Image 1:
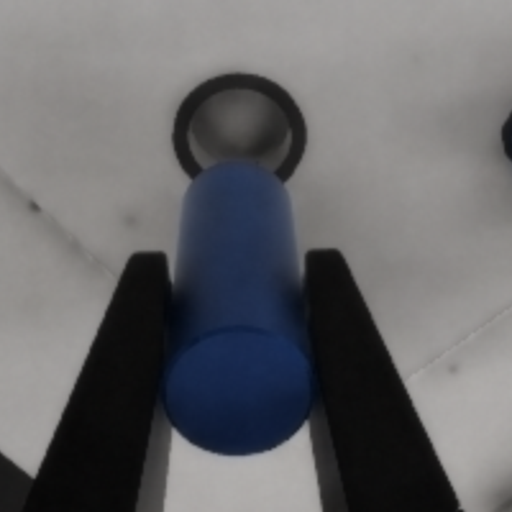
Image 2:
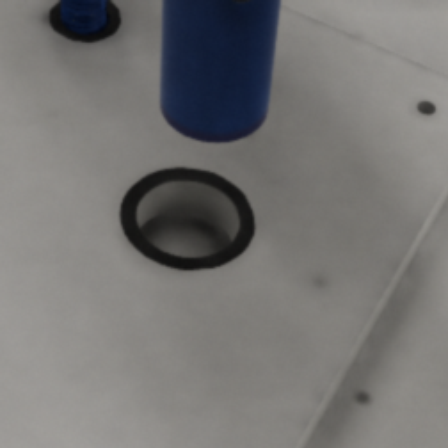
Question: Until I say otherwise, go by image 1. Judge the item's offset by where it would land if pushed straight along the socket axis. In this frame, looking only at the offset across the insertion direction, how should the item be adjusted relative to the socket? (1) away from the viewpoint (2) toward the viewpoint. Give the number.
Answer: 2

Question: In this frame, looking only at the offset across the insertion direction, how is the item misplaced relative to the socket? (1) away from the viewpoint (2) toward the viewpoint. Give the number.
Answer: 1

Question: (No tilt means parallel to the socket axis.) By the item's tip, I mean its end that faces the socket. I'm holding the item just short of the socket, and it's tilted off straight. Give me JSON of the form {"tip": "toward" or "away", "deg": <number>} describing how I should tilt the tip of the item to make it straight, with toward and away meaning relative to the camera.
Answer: {"tip": "toward", "deg": 3}

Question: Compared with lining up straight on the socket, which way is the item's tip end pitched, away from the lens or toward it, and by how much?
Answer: Away from the lens, 3°

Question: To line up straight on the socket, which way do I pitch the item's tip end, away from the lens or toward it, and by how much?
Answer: Toward the lens, 3°
